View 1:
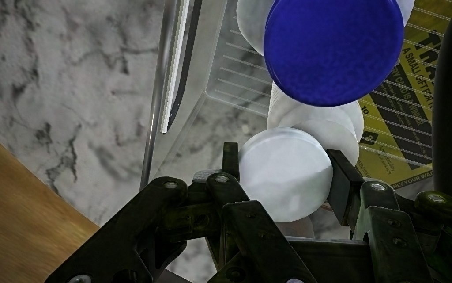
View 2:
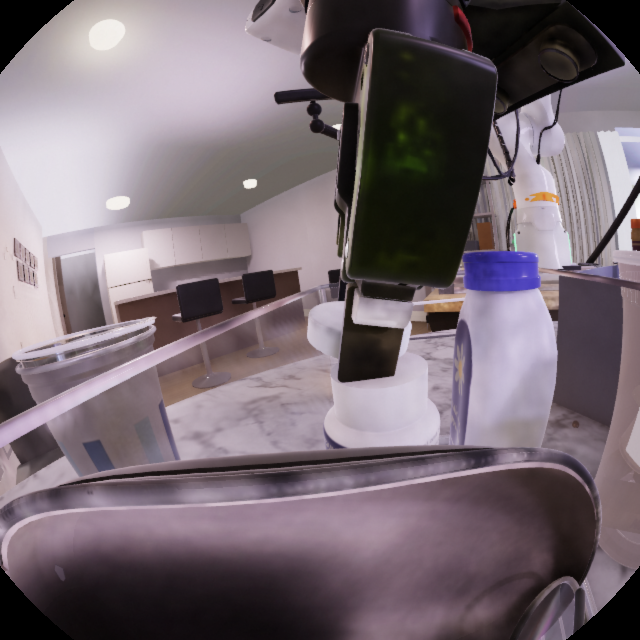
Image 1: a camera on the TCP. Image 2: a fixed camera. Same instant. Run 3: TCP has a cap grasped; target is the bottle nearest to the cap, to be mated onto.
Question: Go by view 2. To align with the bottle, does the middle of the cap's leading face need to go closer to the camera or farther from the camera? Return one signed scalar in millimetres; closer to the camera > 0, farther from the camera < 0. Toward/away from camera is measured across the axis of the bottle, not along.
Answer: 16

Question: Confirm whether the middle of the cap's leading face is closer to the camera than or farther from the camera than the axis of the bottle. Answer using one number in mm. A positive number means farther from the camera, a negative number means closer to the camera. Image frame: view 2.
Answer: 16

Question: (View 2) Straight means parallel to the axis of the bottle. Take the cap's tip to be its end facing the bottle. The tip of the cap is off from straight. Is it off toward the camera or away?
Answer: away

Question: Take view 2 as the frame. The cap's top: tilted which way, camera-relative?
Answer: Toward the camera.
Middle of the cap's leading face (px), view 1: (280, 170)
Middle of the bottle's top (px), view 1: (316, 154)
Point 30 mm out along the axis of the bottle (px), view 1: (319, 195)
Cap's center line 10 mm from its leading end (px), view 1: (283, 180)
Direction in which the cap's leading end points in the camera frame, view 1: [0.00, -0.39, 0.92]
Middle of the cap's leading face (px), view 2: (357, 338)
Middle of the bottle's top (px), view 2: (378, 366)
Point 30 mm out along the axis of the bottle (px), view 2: (372, 294)
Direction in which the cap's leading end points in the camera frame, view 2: [-0.07, 0.94, 0.35]
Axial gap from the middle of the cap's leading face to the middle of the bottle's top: 8 mm
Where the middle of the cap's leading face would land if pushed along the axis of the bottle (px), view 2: (359, 356)
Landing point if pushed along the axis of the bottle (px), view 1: (280, 160)

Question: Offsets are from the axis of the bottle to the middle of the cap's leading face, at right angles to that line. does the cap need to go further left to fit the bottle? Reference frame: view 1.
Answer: no

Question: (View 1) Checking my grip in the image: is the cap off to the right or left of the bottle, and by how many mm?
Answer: Left, 18 mm
